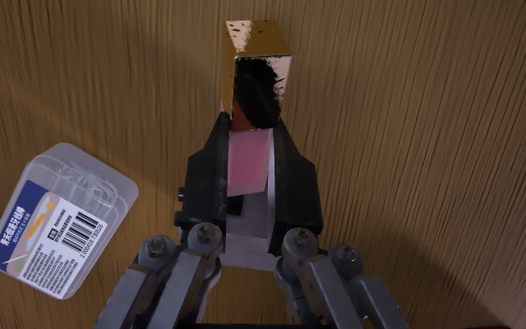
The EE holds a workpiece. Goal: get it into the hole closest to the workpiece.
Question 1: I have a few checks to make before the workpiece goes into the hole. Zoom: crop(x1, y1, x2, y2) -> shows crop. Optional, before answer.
crop(150, 70, 350, 270)
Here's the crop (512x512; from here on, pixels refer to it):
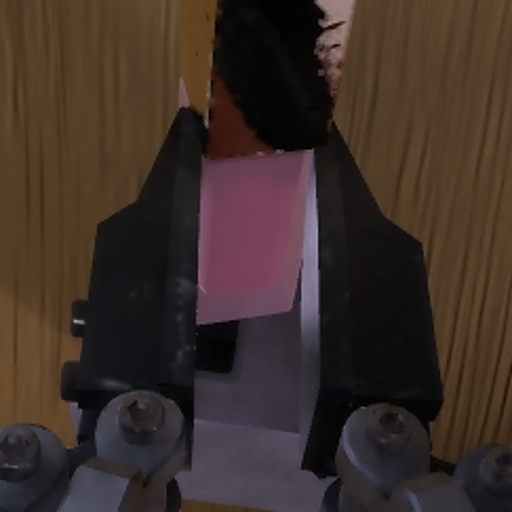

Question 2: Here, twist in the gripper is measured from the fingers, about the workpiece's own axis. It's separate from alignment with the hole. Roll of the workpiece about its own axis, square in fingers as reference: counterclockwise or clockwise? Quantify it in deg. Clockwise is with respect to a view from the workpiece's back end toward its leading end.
Counterclockwise, 13 degrees

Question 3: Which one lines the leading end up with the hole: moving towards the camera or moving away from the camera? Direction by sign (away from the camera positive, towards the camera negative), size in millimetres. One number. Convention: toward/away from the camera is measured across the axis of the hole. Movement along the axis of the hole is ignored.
0.5

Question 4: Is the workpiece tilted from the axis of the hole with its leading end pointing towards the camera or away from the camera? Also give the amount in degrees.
Towards, 1 degree

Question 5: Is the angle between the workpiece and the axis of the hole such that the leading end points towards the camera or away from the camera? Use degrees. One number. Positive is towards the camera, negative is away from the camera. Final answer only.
1

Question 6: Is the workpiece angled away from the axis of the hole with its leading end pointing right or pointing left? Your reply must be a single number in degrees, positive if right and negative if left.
0

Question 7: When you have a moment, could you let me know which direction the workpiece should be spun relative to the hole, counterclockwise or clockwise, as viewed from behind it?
Clockwise

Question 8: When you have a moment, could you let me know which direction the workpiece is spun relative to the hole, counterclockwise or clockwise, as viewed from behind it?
Counterclockwise

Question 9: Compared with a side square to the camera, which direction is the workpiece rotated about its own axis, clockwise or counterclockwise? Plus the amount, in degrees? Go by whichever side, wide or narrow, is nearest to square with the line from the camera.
Counterclockwise, 18 degrees

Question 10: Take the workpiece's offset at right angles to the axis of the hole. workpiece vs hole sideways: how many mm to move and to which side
9.2 mm, left

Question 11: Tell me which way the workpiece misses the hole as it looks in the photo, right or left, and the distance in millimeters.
Right, 9.2 millimeters
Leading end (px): (231, 276)
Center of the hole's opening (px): (182, 313)
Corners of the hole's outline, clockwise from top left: (137, 257), (247, 273), (231, 374), (113, 357)
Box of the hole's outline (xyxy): [113, 257, 247, 374]
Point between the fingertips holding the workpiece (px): (254, 116)
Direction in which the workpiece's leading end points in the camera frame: [-0.12, 0.61, 0.78]
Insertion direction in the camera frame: [-0.11, 0.60, 0.80]
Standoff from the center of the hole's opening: 15.7 mm
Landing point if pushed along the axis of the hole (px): (226, 318)
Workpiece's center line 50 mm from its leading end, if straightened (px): (250, 93)
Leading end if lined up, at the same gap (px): (184, 271)
